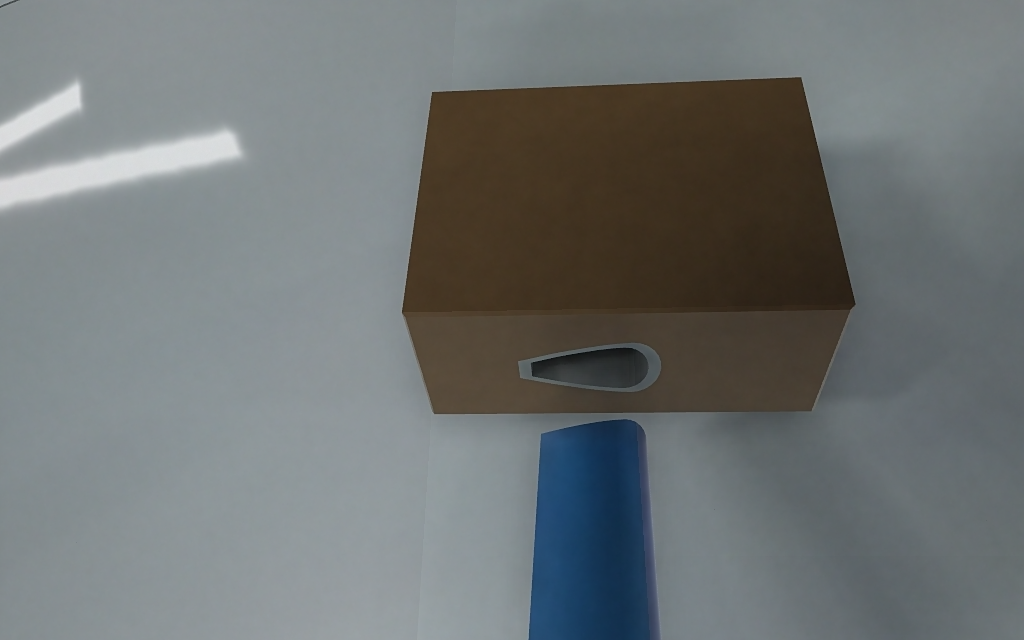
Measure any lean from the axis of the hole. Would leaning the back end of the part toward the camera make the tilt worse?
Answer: Yes

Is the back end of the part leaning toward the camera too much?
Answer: Yes

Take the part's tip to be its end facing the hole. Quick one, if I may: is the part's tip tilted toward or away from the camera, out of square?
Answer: Away

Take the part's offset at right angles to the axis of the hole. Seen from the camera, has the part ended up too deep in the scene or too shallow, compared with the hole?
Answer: Too deep

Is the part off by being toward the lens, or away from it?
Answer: Away from the lens, 1.6 mm.

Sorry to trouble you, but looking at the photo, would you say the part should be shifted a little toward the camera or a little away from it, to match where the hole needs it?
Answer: toward
